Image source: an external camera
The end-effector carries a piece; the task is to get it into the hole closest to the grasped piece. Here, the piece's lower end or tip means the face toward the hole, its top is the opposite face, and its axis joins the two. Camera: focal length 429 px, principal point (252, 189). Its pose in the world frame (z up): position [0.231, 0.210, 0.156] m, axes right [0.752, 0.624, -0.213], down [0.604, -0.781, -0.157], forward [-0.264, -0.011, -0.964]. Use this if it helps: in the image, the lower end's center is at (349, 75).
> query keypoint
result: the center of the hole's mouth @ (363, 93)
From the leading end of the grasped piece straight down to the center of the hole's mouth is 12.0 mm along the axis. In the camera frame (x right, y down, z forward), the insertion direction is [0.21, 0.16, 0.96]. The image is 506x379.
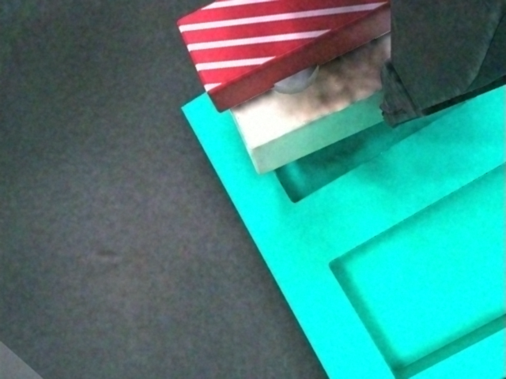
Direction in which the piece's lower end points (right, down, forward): [0.20, 0.28, 0.94]
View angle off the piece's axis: 30.9 degrees
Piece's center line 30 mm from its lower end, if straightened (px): (349, 19)
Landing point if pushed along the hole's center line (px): (349, 91)

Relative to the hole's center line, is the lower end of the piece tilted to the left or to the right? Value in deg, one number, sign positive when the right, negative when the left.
-0.2

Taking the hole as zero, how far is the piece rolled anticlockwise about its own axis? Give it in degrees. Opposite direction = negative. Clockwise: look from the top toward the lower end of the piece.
-5.7

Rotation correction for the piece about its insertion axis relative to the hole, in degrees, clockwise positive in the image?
-5.7

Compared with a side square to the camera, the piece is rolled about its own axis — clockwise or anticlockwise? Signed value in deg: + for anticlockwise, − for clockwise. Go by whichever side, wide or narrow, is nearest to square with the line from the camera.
26.8

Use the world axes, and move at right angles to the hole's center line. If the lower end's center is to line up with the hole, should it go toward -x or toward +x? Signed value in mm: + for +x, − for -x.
4.0

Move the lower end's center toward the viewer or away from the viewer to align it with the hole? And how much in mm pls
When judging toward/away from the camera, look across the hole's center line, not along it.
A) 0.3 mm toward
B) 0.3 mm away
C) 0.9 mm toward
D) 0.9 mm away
C

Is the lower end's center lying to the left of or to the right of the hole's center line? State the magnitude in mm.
Left, 4.3 mm

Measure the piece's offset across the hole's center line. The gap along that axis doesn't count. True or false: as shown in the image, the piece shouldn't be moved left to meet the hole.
True

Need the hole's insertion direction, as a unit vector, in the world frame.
[0.00, 0.00, -1.00]

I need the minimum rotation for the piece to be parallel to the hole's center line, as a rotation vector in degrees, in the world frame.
[6, 4, 0]

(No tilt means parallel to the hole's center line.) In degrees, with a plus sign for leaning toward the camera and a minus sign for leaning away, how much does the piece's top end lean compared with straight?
-7.4°

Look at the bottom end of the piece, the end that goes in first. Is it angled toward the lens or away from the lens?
toward
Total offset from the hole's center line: 4.4 mm
